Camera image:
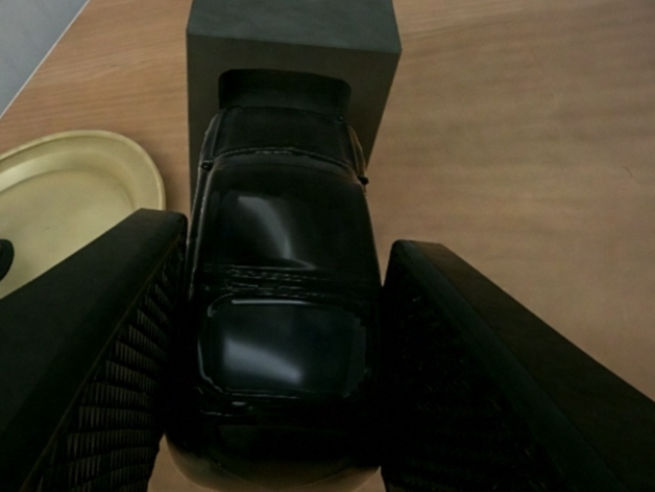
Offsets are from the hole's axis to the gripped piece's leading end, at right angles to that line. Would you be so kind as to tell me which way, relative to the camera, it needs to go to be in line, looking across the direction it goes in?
Away from the camera
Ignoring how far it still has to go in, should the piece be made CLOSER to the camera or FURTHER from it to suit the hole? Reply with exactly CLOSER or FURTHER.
FURTHER
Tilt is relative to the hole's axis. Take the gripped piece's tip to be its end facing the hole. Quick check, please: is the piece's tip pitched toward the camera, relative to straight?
No
